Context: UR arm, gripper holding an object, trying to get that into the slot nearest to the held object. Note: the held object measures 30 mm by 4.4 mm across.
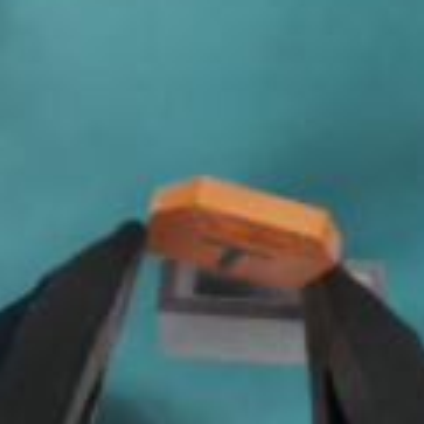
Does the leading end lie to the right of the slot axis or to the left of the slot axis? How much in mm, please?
11.3 mm left
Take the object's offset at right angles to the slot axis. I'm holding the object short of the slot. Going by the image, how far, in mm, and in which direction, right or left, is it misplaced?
11.3 mm, left
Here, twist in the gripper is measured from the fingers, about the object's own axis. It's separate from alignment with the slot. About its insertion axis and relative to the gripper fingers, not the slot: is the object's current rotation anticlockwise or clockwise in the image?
clockwise
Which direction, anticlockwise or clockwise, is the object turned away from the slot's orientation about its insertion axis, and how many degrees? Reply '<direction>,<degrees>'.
clockwise,11
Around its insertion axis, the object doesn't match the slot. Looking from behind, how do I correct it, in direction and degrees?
Counter-clockwise by 11°
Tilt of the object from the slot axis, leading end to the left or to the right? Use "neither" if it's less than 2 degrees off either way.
Left
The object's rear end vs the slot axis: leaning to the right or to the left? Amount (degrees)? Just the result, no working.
6 degrees right
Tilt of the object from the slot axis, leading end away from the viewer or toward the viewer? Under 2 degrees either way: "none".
Away
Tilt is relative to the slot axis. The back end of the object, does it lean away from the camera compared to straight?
No
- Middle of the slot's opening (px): (273,286)
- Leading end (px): (220,261)
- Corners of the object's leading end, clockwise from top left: (148,229), (296,271), (291,292), (142,250)
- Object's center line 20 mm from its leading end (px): (234,243)
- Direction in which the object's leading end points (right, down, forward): [-0.15, 0.32, 0.93]
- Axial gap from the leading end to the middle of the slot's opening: 4.6 mm
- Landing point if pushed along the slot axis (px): (219,268)
